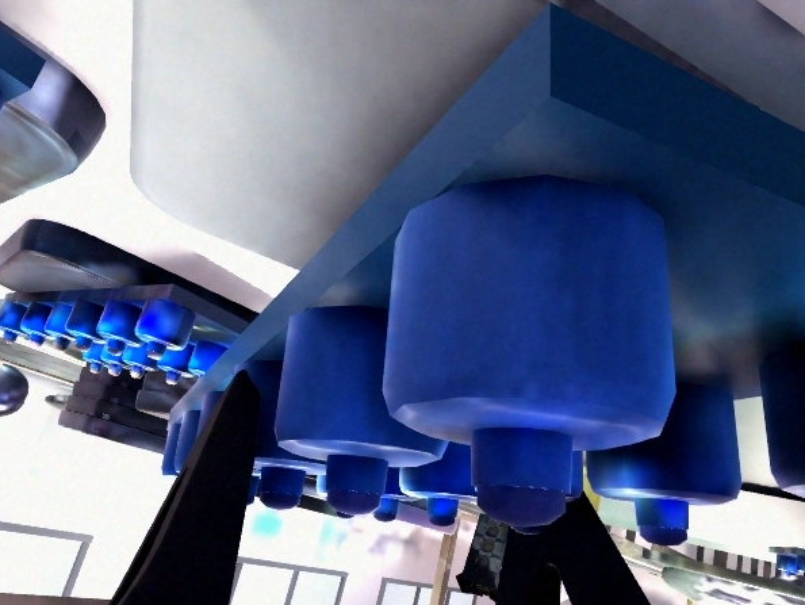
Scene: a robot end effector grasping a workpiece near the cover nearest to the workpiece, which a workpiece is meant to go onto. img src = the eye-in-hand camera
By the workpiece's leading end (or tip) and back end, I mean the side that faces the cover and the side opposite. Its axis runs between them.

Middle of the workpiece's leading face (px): x=386, y=379
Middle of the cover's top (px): x=422, y=219
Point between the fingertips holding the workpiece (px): x=406, y=438
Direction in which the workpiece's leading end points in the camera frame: [0.09, -0.95, 0.31]
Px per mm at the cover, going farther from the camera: 2.3
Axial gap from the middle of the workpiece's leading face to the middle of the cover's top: 32 mm
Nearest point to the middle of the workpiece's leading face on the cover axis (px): x=381, y=370
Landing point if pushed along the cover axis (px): x=424, y=234
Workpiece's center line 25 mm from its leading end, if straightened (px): x=352, y=509
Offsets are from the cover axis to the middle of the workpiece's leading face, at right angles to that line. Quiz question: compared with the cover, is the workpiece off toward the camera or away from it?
Away from it
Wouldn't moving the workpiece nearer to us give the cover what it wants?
Yes
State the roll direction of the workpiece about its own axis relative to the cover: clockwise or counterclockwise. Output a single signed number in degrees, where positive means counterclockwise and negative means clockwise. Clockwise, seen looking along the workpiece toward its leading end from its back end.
-1
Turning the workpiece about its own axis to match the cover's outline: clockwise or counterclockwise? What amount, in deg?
Counterclockwise, 1°
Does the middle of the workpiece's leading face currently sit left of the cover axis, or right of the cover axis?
Right
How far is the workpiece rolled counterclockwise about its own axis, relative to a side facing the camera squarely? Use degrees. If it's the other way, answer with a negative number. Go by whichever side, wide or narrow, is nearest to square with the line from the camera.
-25
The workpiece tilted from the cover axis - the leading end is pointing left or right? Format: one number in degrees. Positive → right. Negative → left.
-10
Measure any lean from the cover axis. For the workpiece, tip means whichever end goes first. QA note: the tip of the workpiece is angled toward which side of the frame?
Left
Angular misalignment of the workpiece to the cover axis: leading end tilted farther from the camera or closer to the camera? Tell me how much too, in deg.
Farther, 2°
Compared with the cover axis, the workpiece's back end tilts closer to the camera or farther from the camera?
Closer
